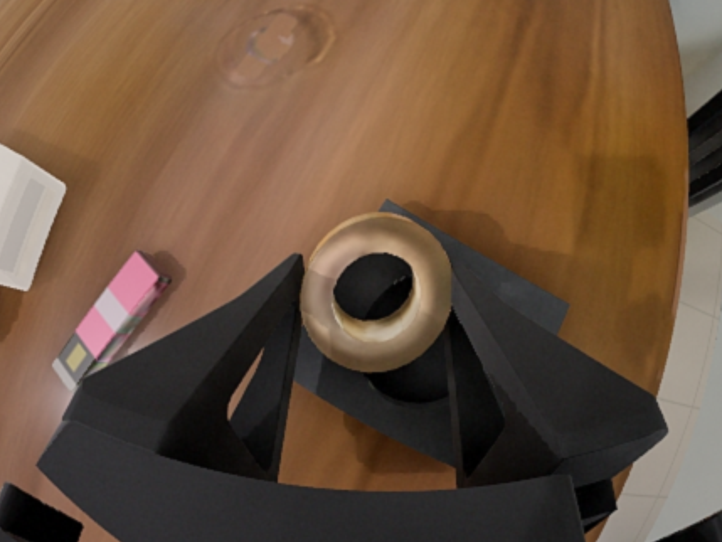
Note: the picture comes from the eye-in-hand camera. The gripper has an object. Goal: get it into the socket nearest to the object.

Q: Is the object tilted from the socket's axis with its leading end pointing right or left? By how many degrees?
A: right, 3 deg
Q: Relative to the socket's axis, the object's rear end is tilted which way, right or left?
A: left
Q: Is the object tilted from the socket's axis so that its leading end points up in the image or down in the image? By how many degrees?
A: up, 20 deg
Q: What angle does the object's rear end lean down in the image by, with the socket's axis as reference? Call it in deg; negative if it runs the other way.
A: 20
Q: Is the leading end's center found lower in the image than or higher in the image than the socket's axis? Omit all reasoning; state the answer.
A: higher
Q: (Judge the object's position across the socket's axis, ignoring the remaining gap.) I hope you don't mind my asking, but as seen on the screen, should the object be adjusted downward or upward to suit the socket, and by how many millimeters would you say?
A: Downward, 18.9 mm
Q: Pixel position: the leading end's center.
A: (372,283)
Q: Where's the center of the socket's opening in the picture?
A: (430,339)
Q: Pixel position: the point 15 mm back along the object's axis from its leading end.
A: (370,295)
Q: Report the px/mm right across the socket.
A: 2.9
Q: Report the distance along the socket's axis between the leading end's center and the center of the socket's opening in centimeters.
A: Can't tell exactly from nearly end-on: probably 0.20 to 1.60 cm. A side view would settle it.
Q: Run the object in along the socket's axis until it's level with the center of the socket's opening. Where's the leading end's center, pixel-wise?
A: (370,286)
